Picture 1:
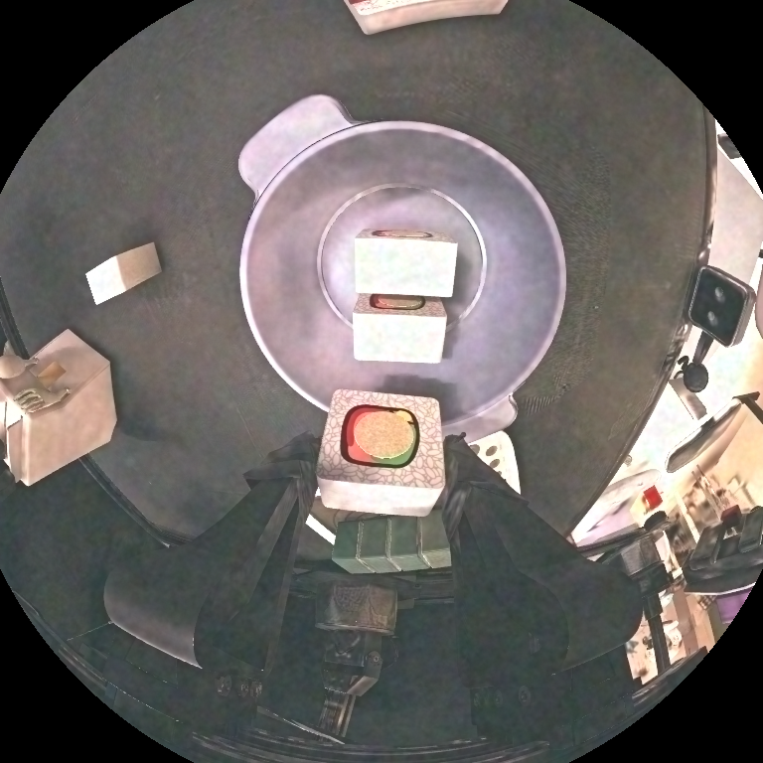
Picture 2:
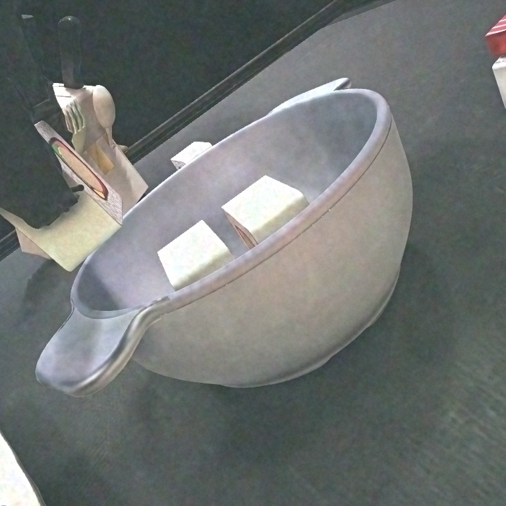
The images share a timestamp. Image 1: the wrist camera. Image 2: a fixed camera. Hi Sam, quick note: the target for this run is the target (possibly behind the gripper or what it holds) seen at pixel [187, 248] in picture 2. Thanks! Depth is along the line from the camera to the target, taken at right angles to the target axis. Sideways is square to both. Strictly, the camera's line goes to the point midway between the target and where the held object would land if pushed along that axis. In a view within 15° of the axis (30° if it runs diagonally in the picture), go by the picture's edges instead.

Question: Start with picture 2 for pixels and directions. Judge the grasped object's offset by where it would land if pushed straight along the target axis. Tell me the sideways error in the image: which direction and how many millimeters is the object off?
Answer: Left, 8.3 mm
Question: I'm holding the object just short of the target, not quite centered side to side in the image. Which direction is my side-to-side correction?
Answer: Rightward.
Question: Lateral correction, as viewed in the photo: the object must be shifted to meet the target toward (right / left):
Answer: Right
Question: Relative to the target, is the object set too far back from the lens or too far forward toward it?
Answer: Too far back from the lens, 4.7 mm.
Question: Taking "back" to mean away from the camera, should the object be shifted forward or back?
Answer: forward
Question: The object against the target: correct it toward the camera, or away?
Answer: toward the camera
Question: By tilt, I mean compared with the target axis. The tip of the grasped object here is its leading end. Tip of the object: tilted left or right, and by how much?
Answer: Right by 7°
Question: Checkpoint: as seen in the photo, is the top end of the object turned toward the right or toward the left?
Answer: left
